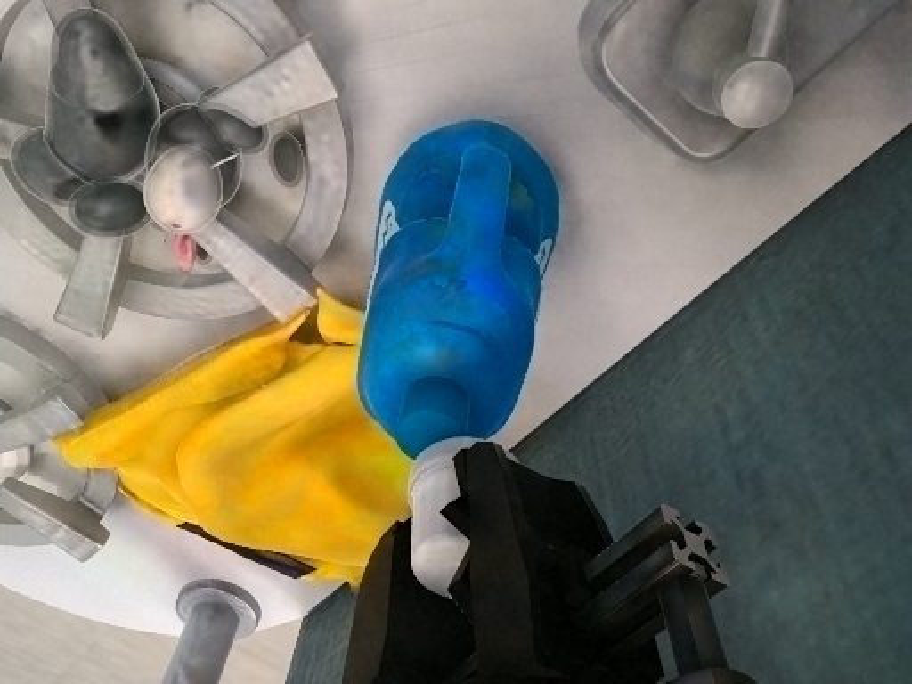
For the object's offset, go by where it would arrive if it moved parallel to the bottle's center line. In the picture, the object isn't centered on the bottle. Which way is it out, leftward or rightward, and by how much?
Rightward, 9.0 mm
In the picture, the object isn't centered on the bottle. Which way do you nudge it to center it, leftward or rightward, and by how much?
Leftward, 9.0 mm
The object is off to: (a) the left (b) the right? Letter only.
b
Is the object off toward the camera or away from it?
away
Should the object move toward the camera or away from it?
toward
